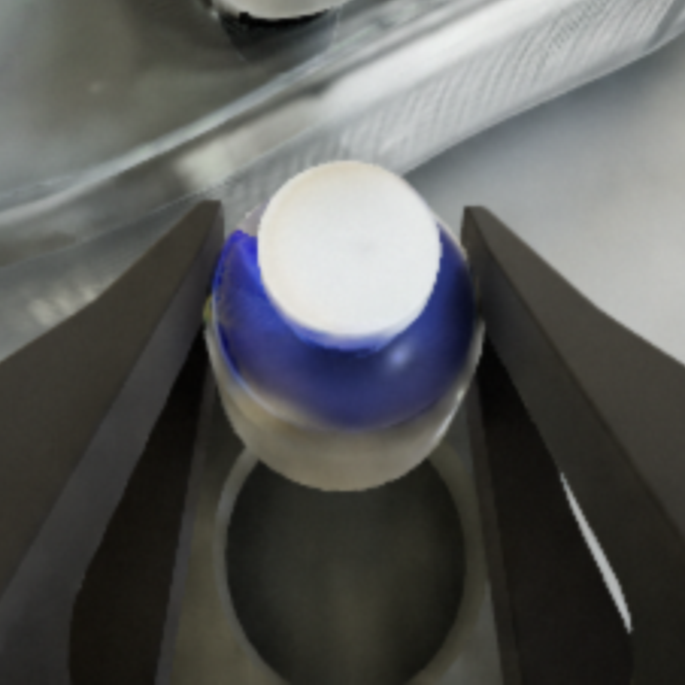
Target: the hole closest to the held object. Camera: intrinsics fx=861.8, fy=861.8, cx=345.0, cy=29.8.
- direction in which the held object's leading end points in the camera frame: [-0.05, 0.62, 0.78]
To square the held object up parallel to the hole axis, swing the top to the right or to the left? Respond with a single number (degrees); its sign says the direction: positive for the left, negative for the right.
1
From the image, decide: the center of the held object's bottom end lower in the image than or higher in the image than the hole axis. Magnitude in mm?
higher, 20 mm
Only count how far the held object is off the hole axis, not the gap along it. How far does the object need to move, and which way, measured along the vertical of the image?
20 mm toward the bottom
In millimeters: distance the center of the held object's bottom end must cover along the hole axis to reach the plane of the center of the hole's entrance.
Unclear from nearly end-on: about 9 to 23 mm. A look from the side would settle it.
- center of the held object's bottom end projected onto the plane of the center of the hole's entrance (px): [336, 385]
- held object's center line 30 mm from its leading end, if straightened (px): [348, 277]
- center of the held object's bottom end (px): [340, 352]
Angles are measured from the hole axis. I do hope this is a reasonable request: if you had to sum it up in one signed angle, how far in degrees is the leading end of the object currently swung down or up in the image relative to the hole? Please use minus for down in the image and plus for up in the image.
-4°
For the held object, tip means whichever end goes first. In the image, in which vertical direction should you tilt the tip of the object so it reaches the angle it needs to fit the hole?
Up
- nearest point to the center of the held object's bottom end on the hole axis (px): [357, 526]
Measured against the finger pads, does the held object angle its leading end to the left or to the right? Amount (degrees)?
left, 1°
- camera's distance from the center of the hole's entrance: 13.6 cm
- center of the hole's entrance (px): [351, 538]
